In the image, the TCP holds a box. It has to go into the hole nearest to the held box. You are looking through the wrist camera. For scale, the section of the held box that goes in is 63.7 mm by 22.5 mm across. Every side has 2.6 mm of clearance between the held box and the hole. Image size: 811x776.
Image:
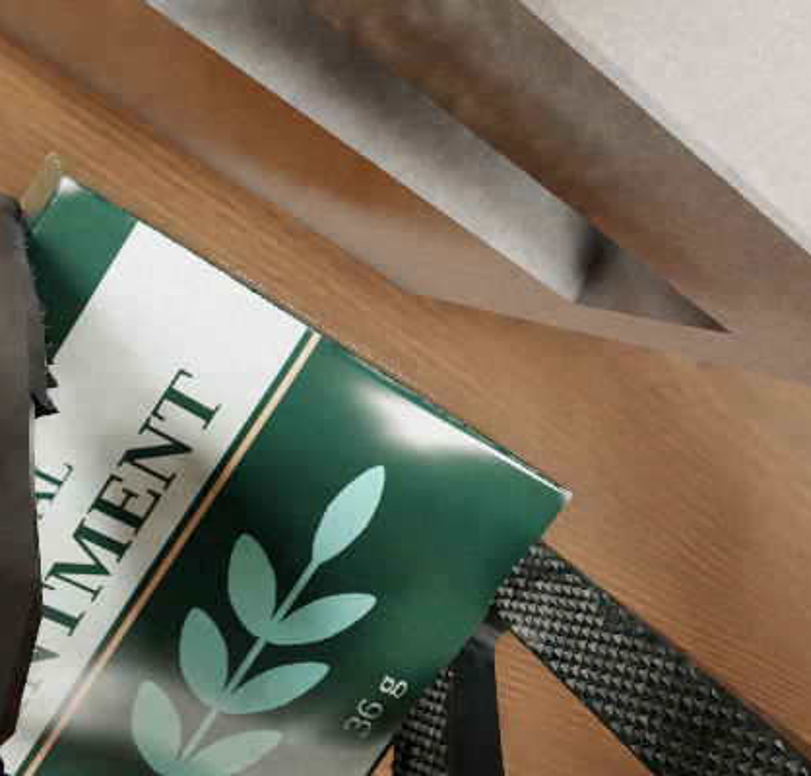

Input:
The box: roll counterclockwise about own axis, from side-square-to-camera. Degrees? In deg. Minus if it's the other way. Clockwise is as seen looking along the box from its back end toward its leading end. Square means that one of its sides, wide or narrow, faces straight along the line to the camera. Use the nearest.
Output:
-24
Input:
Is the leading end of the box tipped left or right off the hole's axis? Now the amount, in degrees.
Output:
4° right
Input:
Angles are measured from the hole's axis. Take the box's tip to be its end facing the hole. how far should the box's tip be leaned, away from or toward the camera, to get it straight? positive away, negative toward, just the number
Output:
+7°
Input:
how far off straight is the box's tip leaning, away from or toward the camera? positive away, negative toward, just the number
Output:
-7°
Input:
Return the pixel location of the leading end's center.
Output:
(322, 321)
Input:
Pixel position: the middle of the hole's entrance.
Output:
(438, 165)
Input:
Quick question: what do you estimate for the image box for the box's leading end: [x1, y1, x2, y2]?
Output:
[50, 148, 582, 487]
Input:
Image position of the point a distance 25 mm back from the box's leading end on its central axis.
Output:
(199, 514)
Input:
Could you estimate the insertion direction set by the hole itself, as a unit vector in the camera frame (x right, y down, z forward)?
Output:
[0.48, -0.88, -0.01]
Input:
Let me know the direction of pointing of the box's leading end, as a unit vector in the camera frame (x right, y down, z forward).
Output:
[0.54, -0.83, -0.12]
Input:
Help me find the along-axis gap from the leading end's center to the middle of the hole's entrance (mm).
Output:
20.3
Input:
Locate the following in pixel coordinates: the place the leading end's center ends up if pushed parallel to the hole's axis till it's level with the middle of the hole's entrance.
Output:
(415, 154)
